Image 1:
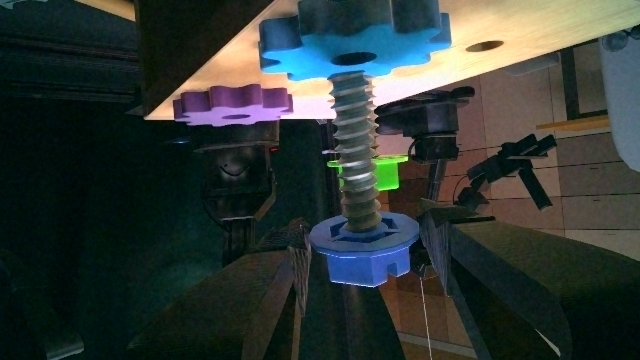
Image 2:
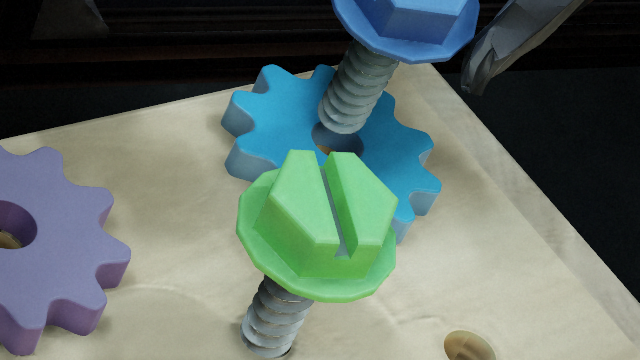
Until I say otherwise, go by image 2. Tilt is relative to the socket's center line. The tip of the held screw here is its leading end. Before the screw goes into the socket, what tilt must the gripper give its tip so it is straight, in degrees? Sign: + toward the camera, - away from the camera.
+14°
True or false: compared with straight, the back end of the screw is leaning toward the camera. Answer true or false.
true
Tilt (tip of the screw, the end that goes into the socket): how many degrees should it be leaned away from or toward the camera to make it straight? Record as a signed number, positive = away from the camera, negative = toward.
-14°
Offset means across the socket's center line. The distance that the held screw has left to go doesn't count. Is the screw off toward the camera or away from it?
away
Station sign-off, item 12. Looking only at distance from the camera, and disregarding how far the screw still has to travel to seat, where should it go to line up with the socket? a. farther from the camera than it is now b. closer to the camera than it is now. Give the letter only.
b
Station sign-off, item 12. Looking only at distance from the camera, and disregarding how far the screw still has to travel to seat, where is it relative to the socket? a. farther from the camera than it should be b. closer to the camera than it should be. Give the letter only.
a
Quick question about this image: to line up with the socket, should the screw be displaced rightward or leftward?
It should be displaced rightward.
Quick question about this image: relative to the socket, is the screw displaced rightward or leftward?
It's displaced leftward.
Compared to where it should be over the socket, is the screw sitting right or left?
left
